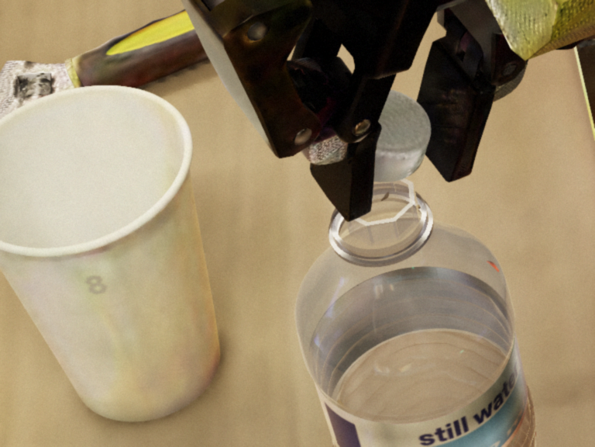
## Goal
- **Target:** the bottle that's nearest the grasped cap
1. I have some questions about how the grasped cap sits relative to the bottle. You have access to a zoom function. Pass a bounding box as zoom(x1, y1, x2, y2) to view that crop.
zoom(270, 40, 490, 260)
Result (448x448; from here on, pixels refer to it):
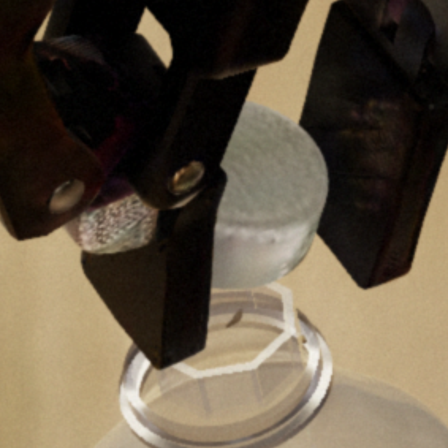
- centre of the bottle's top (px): x=221, y=322
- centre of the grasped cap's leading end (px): x=219, y=216
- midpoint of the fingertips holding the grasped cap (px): x=241, y=278
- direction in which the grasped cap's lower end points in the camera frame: [-0.09, 0.62, 0.78]
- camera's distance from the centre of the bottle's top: 59.3 cm
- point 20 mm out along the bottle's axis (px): x=194, y=216
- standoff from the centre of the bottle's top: 11.9 mm
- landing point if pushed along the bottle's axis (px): x=234, y=278

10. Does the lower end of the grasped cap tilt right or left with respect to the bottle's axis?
left

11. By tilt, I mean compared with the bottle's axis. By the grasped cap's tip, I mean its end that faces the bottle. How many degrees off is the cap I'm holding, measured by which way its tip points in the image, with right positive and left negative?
-15.6°

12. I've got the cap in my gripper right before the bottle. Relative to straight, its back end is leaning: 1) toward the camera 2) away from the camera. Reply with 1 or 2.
1

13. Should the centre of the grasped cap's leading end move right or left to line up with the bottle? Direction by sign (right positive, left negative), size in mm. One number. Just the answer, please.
-3.3

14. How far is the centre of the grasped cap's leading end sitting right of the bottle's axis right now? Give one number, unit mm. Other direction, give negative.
+3.3

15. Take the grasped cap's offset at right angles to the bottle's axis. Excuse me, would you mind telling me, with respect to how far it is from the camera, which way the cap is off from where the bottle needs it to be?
Too far from the camera

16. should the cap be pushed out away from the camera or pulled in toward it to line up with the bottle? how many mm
pulled in toward the camera, 7.9 mm
